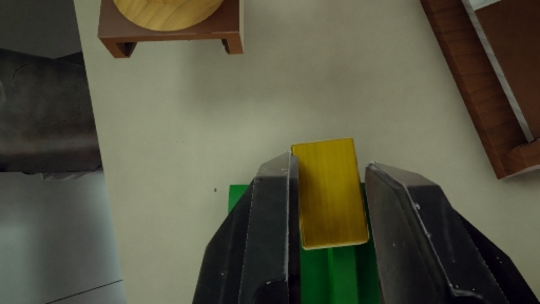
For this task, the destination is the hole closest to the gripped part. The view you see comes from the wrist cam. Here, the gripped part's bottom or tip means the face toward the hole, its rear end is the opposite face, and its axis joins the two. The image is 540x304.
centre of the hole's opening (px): (302, 261)
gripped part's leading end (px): (325, 199)
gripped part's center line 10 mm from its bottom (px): (327, 193)
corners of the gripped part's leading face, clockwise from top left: (291, 156), (347, 150), (362, 244), (302, 250)
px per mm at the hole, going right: 3.5
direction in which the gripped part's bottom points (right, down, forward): [0.07, 0.25, 0.97]
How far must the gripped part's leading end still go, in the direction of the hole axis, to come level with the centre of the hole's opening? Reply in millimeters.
Hard to tell when looking along the axis: roughly 1 to 14 mm. A side view would help.
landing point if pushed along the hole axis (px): (323, 203)
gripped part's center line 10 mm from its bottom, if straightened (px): (328, 192)
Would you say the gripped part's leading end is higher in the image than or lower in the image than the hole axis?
higher
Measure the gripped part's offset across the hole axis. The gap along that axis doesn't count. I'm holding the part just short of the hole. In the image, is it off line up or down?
up
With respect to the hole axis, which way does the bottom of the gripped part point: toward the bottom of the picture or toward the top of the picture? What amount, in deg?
1 degree up
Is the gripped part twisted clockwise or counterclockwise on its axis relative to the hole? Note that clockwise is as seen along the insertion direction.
counterclockwise
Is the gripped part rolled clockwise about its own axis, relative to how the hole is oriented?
no
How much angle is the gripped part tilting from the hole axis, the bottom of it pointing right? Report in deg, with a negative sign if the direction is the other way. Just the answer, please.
1
